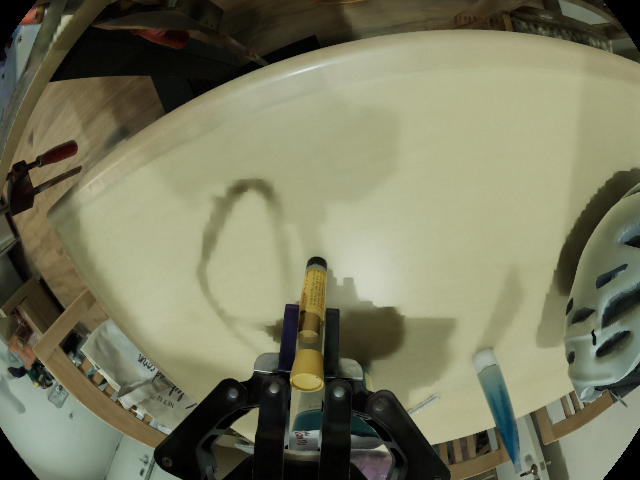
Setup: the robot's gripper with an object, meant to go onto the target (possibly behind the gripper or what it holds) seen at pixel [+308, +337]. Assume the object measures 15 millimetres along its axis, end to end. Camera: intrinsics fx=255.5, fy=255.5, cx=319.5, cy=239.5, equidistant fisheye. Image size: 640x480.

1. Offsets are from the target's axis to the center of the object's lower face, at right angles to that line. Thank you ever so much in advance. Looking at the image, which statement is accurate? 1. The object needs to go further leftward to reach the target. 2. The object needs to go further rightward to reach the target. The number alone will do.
1
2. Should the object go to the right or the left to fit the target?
It should go to the left.
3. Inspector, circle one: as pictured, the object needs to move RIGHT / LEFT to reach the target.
Left
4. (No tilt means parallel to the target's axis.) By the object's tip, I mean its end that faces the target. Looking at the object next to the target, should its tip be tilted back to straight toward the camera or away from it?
Its tip should be tilted back toward the camera.
